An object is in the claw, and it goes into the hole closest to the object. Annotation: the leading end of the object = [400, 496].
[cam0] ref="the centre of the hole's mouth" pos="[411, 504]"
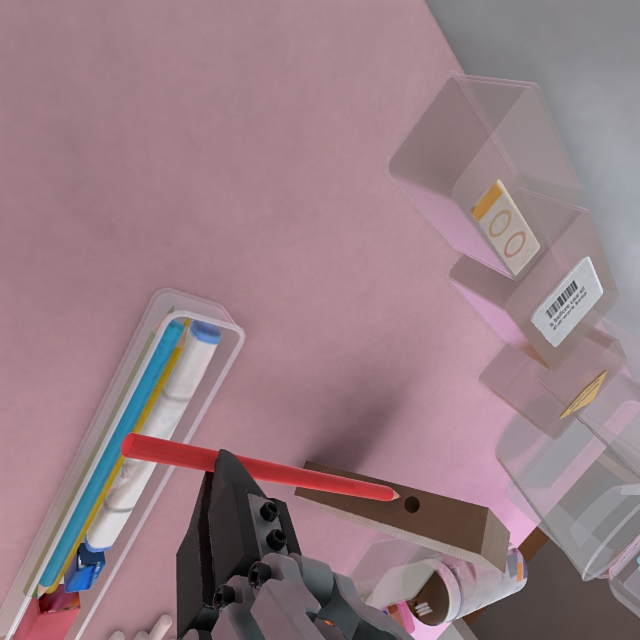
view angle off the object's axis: 30 degrees
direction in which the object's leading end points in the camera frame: [0.63, 0.36, 0.69]
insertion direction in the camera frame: [0.48, 0.54, 0.69]
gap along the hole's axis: 6.6 mm
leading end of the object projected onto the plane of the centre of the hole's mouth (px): [404, 499]

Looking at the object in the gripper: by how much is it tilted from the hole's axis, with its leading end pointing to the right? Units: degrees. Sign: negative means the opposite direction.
11

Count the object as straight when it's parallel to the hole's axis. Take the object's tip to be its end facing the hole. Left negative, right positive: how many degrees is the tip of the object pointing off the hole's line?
11°

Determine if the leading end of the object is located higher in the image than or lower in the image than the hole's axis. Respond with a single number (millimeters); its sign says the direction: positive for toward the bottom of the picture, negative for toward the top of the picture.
-3.3

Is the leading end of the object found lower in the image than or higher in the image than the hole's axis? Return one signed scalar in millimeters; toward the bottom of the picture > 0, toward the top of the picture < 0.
-3.3

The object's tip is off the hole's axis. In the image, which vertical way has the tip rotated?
Up

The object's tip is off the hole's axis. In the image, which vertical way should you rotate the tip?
Down
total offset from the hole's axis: 5.3 mm
